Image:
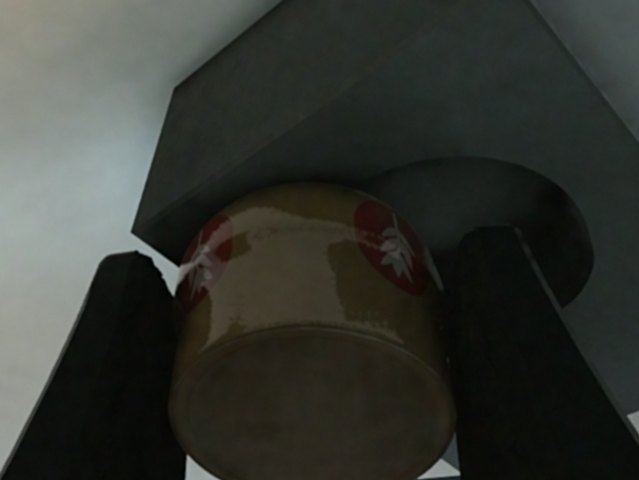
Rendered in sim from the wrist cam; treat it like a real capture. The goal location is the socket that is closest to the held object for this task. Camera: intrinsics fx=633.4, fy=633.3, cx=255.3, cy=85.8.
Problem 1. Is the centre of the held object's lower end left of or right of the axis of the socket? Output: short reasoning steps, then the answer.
Leading end at [307, 282], socket at [441, 269]
Gap along the axis ≈ 1.5 mm
Pushed straight in, it lands at [307, 273]
Its miss has a component of 133.7 px left
Scale that way ≈ 7.14 px/mm
Offset = 133.7 / 7.14 = 18.7 mm
Final answer: Left
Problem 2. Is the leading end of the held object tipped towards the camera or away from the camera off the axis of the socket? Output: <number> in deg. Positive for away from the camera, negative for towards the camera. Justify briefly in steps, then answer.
If it were straight, the held object would be seen about 50° from end-on
It's seen about 46° from end-on
Its tail end leans 50 - 46 = 4° towards the camera, so its leading end points away from the camera
Final answer: 4
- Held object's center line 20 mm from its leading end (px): [309, 413]
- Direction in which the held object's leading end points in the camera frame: [0.06, -0.48, 0.88]
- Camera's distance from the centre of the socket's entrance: 9.6 cm
